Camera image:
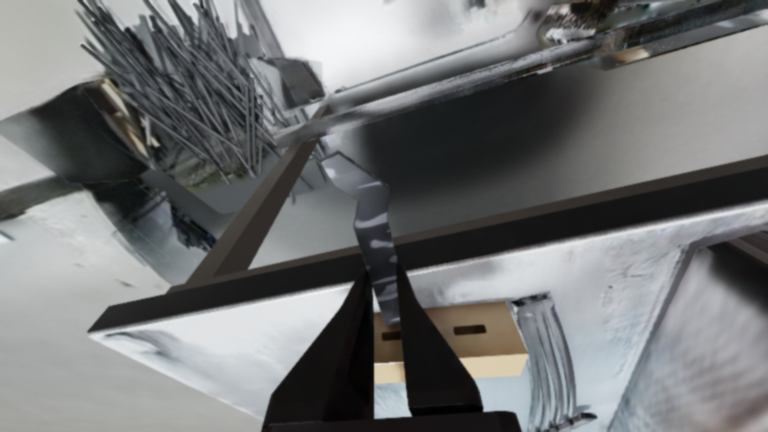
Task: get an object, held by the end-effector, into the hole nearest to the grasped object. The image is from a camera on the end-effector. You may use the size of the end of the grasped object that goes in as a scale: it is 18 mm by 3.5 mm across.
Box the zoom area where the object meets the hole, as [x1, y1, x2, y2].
[360, 270, 460, 370]
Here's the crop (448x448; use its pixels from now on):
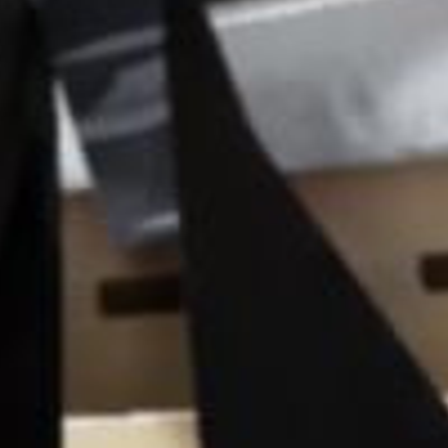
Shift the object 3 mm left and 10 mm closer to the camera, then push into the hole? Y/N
No. Twist the object 11 degrees clockwise, as seen from its rear end. Then make that move, and push it straight in.
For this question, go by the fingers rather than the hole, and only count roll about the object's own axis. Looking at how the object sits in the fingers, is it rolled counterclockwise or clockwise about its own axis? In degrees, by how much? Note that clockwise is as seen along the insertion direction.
11 degrees counterclockwise
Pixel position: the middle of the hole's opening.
[163, 294]
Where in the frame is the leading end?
[167, 227]
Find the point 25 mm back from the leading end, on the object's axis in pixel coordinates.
[142, 134]
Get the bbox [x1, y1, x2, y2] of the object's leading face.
[109, 201, 226, 254]
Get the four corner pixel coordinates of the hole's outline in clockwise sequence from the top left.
[97, 280], [230, 269], [233, 308], [96, 318]
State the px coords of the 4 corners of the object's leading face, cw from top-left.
[109, 233], [220, 201], [226, 221], [113, 254]
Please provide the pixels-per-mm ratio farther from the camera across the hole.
6.6
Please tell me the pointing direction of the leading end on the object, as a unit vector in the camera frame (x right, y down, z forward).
[0.18, 0.78, 0.60]
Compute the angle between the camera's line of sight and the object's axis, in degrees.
30
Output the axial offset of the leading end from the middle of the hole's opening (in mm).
1
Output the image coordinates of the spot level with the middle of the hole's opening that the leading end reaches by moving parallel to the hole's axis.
[168, 230]
